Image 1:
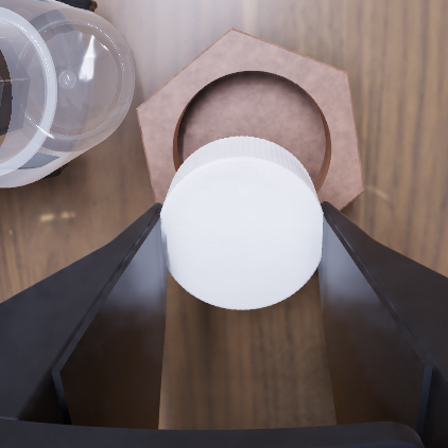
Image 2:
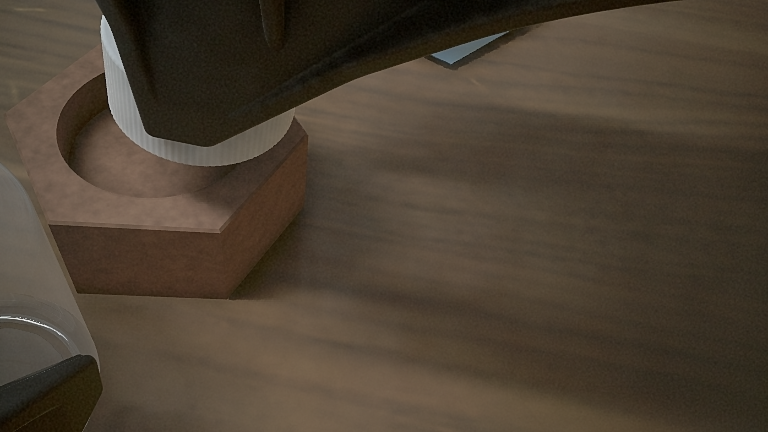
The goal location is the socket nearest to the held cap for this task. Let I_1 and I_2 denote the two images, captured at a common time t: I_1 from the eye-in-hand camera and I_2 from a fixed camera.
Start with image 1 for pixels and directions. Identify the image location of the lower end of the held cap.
(242, 208)
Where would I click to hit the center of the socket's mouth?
(252, 150)
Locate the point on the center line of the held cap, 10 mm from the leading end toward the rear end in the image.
(241, 224)
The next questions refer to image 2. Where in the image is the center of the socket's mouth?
(159, 123)
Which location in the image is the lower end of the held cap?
(204, 97)
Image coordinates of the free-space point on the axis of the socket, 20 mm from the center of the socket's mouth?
(146, 52)
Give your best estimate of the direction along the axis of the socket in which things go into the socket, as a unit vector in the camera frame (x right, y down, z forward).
[-0.13, 0.60, 0.79]
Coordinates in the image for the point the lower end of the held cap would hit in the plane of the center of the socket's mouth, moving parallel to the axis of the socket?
(209, 142)
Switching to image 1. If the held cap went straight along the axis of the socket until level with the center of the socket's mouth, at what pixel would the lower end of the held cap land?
(242, 195)
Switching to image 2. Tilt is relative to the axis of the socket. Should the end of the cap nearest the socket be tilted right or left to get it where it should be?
right
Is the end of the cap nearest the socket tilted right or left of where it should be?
left
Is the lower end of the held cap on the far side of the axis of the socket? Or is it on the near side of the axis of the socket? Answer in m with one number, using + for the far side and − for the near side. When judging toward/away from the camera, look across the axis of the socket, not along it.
-0.0074
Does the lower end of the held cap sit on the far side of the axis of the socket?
No
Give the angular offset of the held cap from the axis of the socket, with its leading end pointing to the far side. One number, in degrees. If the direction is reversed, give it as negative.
2
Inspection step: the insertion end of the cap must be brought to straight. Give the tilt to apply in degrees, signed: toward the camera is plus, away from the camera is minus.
2°
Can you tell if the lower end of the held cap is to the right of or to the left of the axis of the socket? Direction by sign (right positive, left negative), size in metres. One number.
0.0101
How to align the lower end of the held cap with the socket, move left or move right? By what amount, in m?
Left, 0.0101 m
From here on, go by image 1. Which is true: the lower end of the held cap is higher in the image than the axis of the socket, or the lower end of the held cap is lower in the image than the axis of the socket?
Lower
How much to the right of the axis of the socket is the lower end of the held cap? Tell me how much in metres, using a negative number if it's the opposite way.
-0.0030
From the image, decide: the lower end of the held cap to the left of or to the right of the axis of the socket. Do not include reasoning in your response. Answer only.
Left
